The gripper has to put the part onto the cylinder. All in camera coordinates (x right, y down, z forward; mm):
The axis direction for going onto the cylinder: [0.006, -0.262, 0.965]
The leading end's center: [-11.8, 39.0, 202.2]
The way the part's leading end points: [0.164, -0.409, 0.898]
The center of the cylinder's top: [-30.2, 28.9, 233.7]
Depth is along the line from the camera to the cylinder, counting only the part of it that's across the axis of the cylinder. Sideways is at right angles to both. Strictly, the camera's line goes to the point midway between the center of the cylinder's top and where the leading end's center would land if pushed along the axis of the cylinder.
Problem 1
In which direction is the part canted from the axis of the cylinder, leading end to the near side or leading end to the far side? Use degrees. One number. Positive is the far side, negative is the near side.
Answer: -11
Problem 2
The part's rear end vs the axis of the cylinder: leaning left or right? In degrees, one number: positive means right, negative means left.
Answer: -7
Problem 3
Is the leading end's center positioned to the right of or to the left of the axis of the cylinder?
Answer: right
